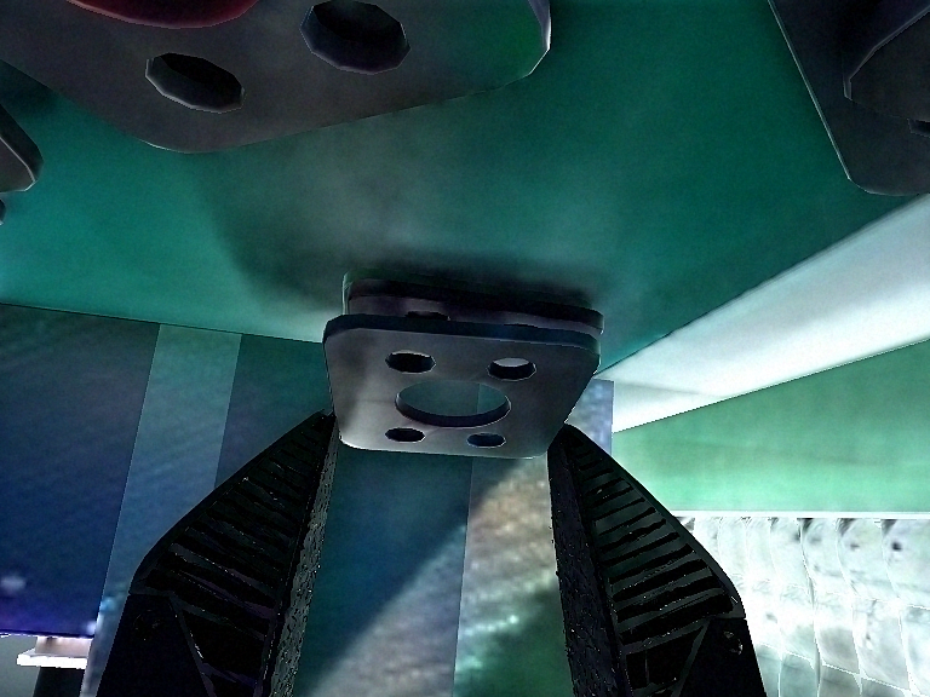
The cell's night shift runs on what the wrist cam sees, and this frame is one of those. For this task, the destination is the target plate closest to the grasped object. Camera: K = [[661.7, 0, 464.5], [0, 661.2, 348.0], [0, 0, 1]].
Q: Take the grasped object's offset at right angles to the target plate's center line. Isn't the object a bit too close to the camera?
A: Yes

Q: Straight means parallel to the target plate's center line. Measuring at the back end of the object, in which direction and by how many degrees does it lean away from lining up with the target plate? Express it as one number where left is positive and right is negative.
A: -3°

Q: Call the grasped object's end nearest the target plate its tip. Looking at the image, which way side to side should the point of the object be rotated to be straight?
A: Right

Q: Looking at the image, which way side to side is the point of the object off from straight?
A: Left

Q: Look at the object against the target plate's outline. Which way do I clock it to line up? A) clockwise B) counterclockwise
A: A

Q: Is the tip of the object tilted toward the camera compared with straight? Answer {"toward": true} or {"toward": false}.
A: {"toward": false}

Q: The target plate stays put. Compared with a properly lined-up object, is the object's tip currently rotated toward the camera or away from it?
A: The tip is rotated 15° away from the camera.
